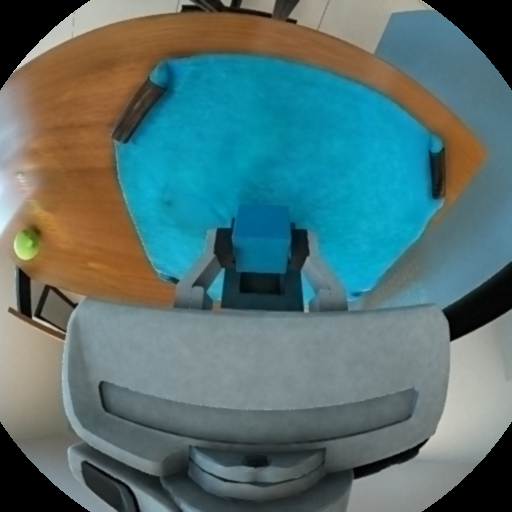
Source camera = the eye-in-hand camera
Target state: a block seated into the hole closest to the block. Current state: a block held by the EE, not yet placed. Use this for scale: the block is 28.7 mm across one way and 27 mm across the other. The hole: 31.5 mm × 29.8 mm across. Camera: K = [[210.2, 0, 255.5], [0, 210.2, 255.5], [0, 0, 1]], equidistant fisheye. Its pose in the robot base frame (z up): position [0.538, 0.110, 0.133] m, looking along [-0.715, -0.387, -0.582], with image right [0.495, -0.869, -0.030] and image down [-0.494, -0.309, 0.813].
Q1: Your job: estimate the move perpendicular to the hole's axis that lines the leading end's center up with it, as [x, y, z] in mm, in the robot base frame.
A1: [1.0, -2.1, 0.3]

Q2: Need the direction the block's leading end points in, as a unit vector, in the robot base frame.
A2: [-0.86, -0.50, 0.05]

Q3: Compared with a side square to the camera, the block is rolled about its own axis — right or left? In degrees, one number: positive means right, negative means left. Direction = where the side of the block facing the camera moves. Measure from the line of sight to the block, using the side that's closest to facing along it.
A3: -1.5

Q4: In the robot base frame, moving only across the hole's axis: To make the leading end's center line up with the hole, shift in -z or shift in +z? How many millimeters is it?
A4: +z, 0.3 mm

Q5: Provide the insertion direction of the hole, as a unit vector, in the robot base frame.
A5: [-0.90, -0.43, 0.00]

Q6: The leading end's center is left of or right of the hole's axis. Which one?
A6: left

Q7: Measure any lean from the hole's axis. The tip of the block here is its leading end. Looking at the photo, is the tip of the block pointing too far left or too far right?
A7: It's pointing too far right.

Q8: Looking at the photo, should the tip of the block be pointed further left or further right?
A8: It should be pointed further left.
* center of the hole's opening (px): (262, 274)
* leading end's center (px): (261, 255)
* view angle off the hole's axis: 30.9°
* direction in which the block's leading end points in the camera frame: [0.01, 0.63, 0.78]
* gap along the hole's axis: 23.3 mm
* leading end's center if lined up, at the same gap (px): (265, 255)
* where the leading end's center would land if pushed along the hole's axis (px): (258, 274)
